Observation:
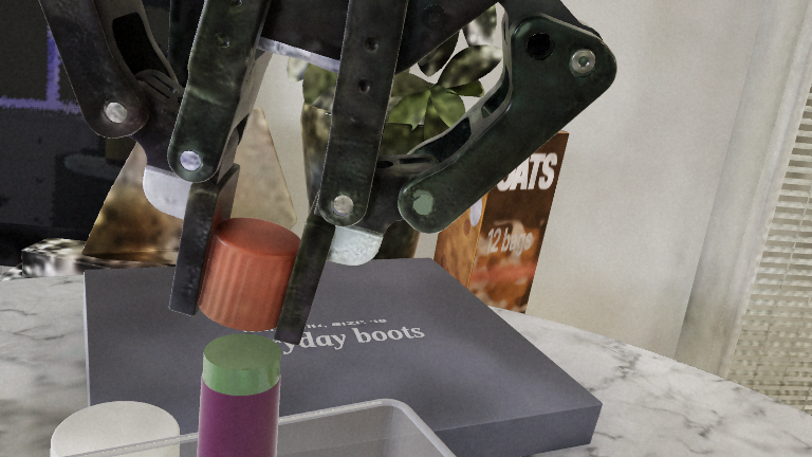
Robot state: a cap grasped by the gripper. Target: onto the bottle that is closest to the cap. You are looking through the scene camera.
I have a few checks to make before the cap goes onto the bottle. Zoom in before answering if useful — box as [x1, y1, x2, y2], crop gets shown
[80, 140, 330, 390]
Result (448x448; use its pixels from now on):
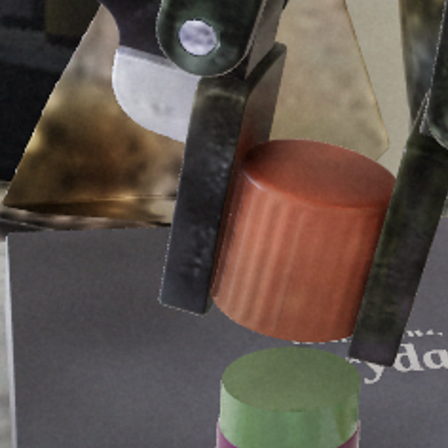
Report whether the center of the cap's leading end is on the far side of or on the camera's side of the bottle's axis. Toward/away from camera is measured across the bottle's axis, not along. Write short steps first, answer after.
Bottom at (291, 300), bottle at (292, 377)
Gap along the axis ≈ 12.3 mm
Pushed straight on, it lands at (287, 373)
Its miss has a component of 4.2 px away from the camera
Scale that way ≈ 3.17 px/mm
Offset = 4.2 / 3.17 = 1.3 mm
Final answer: far side
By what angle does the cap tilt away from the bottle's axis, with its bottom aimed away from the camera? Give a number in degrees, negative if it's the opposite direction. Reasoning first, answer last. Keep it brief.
If it were straight, the cap would be seen about 65° from end-on
It's seen about 61° from end-on
Its upper end leans 65 - 61 = 4° towards the camera, so its bottom points away from the camera
Final answer: +4
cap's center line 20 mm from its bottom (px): (321, 182)
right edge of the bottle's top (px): (361, 378)
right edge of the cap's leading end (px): (370, 314)
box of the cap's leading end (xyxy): [209, 260, 369, 344]
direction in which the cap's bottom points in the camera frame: [-0.30, 0.89, 0.33]
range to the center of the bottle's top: 20.0 cm
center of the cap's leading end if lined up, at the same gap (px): (296, 304)
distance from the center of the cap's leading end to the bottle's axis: 1.5 mm
